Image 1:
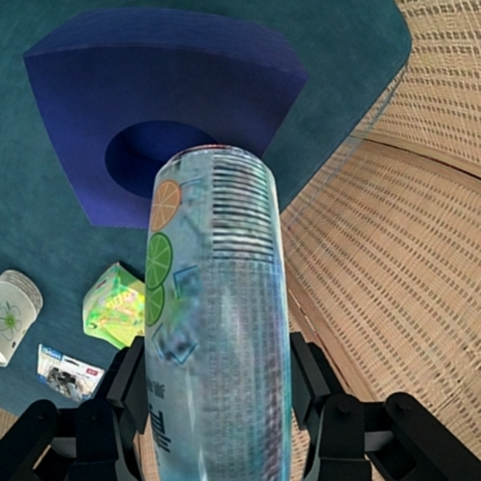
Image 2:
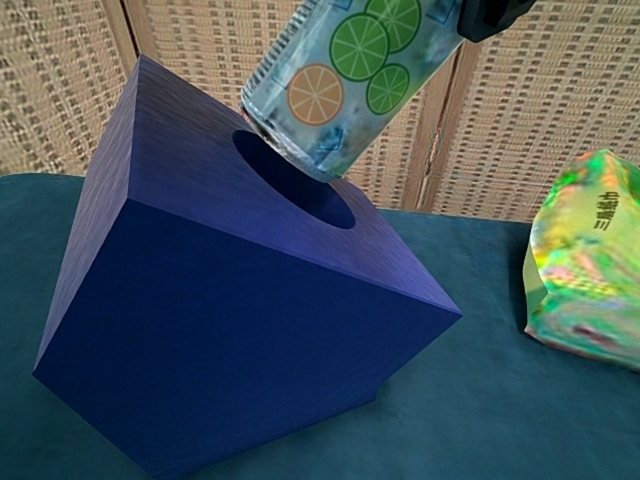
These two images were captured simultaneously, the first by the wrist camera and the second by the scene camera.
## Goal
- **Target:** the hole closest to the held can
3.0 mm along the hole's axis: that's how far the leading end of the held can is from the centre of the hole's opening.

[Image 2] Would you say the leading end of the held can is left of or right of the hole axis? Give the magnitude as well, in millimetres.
11.9 mm left
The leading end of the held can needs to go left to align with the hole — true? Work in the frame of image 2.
No
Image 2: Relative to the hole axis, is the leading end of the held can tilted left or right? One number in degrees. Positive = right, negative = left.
-3
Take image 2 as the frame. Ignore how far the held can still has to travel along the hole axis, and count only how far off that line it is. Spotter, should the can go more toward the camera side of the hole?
Yes
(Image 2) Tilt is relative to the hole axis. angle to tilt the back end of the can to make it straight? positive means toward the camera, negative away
+2°
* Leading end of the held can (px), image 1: (214, 178)
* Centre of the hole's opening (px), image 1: (165, 168)
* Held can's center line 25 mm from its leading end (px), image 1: (214, 227)
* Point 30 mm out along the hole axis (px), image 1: (158, 226)
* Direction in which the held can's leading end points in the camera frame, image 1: [-0.04, -0.95, 0.32]
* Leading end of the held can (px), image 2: (286, 145)
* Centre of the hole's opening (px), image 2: (298, 178)
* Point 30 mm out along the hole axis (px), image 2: (346, 114)
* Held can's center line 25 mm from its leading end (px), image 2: (323, 98)
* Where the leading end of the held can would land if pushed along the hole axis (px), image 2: (282, 151)
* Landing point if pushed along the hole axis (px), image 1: (214, 173)
